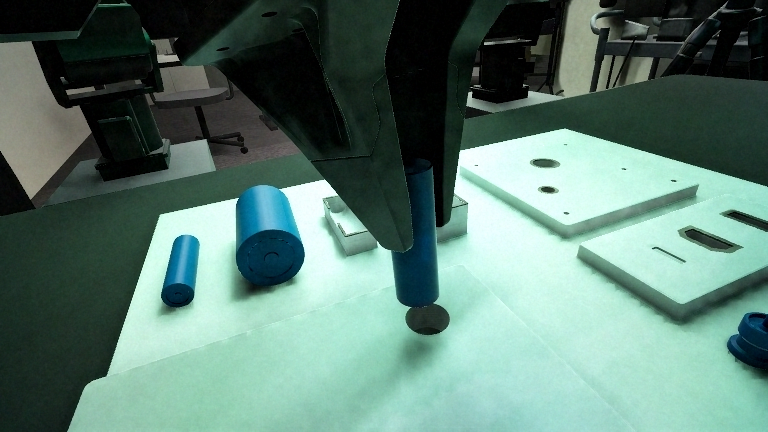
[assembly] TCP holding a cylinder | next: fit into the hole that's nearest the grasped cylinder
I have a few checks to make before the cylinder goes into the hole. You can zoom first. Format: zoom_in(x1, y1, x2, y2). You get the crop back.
zoom_in(310, 90, 580, 360)
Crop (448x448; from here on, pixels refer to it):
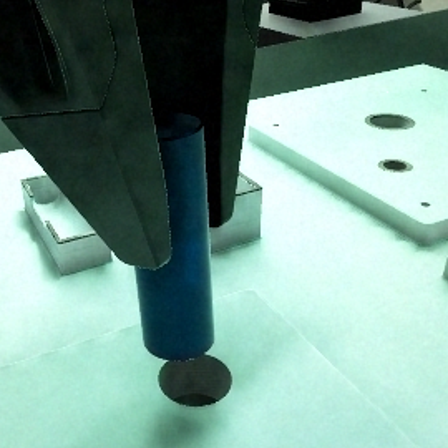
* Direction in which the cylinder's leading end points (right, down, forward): [0.11, 0.90, 0.43]
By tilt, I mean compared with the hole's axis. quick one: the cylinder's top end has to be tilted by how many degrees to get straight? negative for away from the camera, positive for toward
+3°
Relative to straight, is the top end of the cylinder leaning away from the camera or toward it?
It leans 3 degrees away from the camera.
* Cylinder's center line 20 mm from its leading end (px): (172, 260)
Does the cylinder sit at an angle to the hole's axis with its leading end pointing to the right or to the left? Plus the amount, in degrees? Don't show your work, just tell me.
3° right
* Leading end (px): (178, 339)
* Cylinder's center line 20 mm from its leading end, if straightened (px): (176, 263)
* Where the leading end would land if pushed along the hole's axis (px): (180, 382)
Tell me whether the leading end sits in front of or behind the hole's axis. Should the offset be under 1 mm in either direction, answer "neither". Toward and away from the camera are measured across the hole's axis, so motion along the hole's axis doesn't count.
In front
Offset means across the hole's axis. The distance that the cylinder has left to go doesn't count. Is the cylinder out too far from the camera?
No
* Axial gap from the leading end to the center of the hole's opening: 13.0 mm
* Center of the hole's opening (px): (194, 378)
